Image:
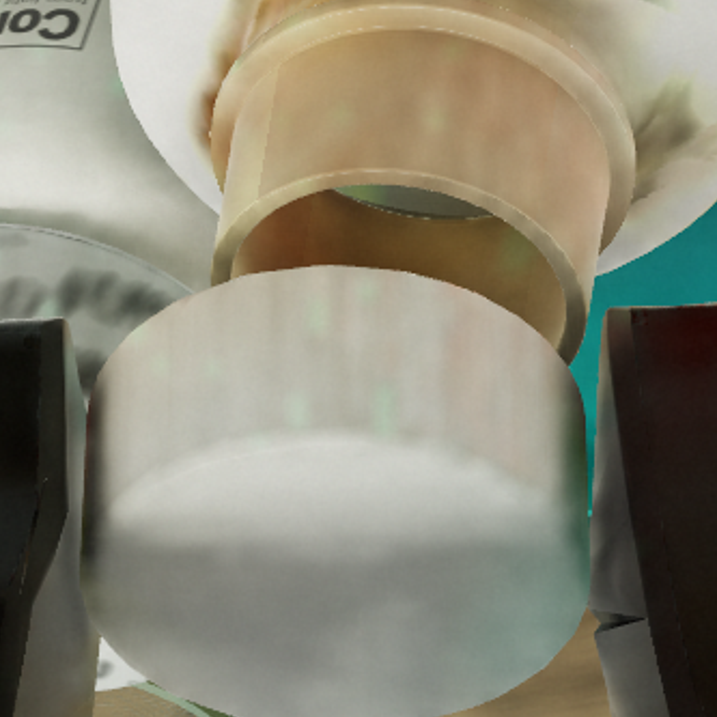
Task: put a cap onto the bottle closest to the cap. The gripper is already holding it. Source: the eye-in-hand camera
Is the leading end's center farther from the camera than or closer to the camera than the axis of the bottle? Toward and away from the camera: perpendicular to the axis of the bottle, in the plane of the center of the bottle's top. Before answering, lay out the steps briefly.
Leading end at (335, 429), bottle at (395, 308)
Gap along the axis ≈ 7.8 mm
Pushed straight on, it lands at (355, 324)
Its miss has a component of 23.8 px farther from the camera
Scale that way ≈ 11.68 px/mm
Offset = 23.8 / 11.68 = 2.0 mm
Answer: Farther

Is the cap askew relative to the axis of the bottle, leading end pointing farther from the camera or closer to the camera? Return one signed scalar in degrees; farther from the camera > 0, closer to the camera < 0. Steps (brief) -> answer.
If it were straight, the cap would be seen about 51° from end-on
It's seen about 51° from end-on
Its tail end leans 51 - 51 = 0°
Answer: 0

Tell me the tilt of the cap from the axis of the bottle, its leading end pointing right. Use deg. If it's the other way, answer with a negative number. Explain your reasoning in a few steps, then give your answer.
Leading end at (335, 429)
10 mm back along its center line: (334, 579)
If it were straight, that would be at (306, 577)
The difference has a component of 28.0 px right
At about 19.28 px/mm, that's 28.0 / 19.28 = 1.5 mm
Its tail end leans asin(1.5 / 10) = 9° that way, so its leading end points left
Answer: -9

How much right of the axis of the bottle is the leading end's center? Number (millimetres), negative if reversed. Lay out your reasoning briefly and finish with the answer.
Leading end at (335, 429), bottle at (395, 308)
Gap along the axis ≈ 7.8 mm
Pushed straight on, it lands at (355, 324)
Its miss has a component of 36.0 px left
Scale that way ≈ 17.63 px/mm
Offset = 36.0 / 17.63 = 2.0 mm
Answer: -2.0
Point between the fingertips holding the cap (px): (333, 410)
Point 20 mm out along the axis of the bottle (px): (342, 597)
